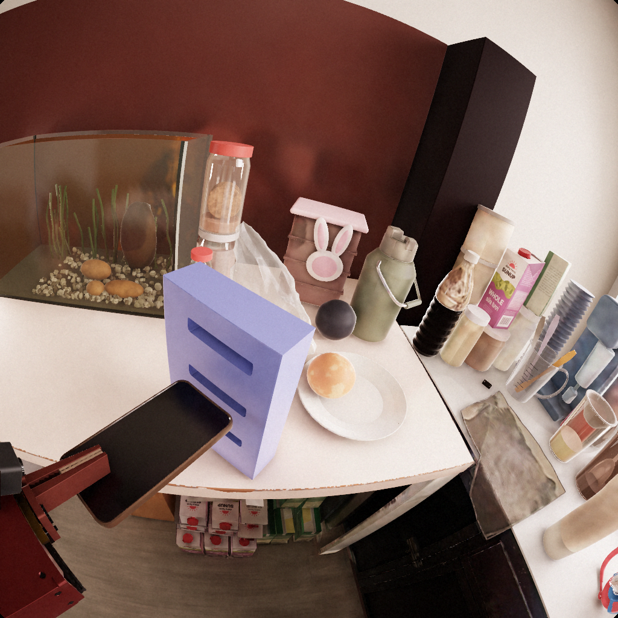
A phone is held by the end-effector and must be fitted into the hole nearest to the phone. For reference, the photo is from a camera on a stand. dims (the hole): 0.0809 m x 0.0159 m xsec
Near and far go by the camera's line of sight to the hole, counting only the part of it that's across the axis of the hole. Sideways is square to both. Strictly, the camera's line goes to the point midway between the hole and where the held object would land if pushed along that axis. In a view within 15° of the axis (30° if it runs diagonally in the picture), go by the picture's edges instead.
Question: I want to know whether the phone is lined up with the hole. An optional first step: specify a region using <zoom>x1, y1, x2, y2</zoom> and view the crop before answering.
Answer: <zoom>40, 320, 300, 580</zoom>
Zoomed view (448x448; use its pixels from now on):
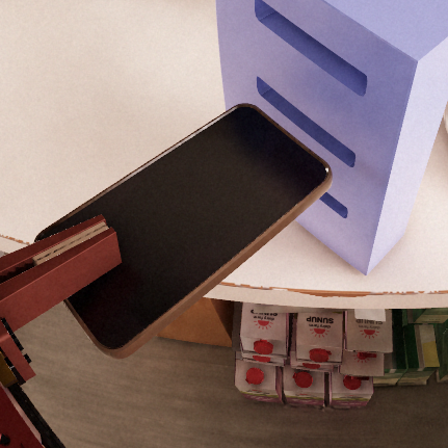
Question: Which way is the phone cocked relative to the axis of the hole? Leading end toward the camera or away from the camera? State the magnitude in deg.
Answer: 1.0° away
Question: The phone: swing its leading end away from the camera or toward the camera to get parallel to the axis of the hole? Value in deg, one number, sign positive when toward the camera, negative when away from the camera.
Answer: 1.0
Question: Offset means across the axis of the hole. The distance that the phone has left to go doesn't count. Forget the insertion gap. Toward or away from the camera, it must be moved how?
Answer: Away from the camera
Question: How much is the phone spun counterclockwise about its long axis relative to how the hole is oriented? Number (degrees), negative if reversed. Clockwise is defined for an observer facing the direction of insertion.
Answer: 1.8
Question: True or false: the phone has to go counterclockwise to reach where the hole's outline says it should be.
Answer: False.
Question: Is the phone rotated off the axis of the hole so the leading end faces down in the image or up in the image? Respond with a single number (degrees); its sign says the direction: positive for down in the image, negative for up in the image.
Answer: 0.6
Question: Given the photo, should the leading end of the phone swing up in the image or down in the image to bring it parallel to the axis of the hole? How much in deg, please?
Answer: 0.6° up
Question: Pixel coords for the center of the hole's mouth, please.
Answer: (302,121)
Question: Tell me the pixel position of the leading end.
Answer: (290,137)
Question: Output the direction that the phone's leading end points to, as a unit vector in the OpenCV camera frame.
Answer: [0.51, -0.35, 0.79]
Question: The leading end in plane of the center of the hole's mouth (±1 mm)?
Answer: no
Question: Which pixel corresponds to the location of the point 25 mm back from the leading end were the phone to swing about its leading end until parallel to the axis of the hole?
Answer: (258,162)
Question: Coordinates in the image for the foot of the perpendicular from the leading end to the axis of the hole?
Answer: (284,134)
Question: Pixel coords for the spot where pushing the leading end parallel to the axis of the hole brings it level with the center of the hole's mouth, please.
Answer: (308,123)
